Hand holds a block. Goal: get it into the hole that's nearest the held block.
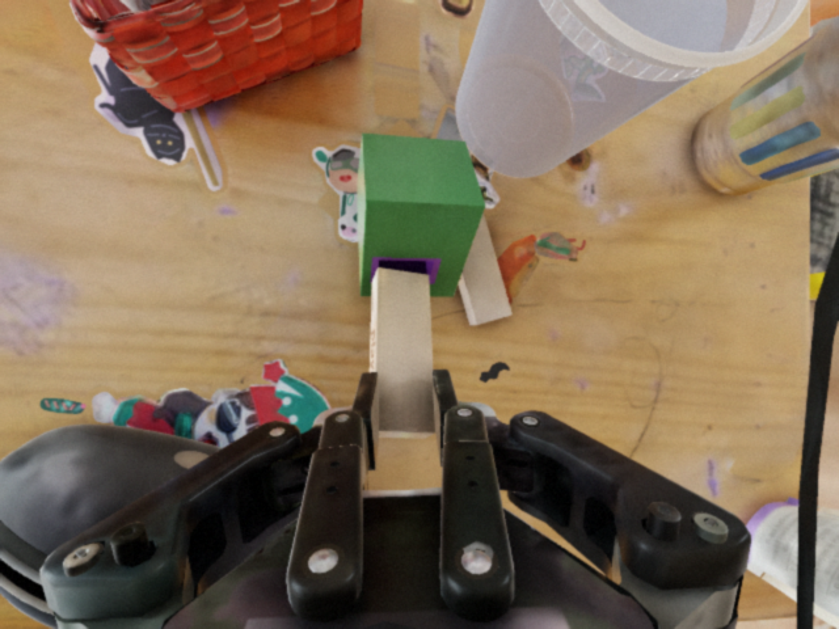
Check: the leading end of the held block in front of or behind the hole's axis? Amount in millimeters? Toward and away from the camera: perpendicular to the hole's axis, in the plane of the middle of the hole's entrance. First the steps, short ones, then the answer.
Leading end at (400, 278), hole at (405, 271)
Gap along the axis ≈ 4.3 mm
Pushed straight in, it lands at (399, 271)
Its miss has a component of 0.4 px toward the viewer
Scale that way ≈ 1.35 px/mm
Offset = 0.4 / 1.35 = 0.3 mm
Answer: In front, 0.3 mm
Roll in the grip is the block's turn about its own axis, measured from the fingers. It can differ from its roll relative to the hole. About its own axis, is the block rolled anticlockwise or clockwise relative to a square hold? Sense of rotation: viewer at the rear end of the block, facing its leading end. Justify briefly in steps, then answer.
Across its leading end, its midline runs from (374, 274) to (424, 281)
Square in the fingers, that would run from (374, 278) to (426, 277)
So it's rolled about 17° clockwise
Answer: Clockwise
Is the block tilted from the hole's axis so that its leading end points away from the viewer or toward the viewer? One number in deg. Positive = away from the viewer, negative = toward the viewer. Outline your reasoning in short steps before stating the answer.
If it were straight, the block would be seen about 50° from end-on
It's seen about 58° from end-on
Its rear end leans 58 - 50 = 8° away from the viewer, so its leading end points toward the viewer
Answer: -8
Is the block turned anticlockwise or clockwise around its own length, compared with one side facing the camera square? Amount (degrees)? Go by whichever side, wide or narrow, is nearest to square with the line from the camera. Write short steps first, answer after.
Across its leading end, its midline runs from (374, 274) to (424, 281)
Square to the camera, that would run from (374, 278) to (426, 277)
So it's rolled about 15° clockwise
Answer: Clockwise, 15°
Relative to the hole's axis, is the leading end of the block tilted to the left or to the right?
Right
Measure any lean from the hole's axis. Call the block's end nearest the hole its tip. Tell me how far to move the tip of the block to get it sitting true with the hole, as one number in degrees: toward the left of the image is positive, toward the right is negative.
5°
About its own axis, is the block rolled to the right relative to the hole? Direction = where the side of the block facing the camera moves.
Yes
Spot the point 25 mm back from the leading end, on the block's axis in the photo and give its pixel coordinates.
(400, 324)
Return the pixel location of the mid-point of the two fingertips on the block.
(405, 392)
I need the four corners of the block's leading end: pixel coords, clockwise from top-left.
(377, 266), (429, 274), (420, 288), (371, 281)
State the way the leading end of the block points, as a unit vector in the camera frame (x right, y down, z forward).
[-0.03, -0.90, 0.44]
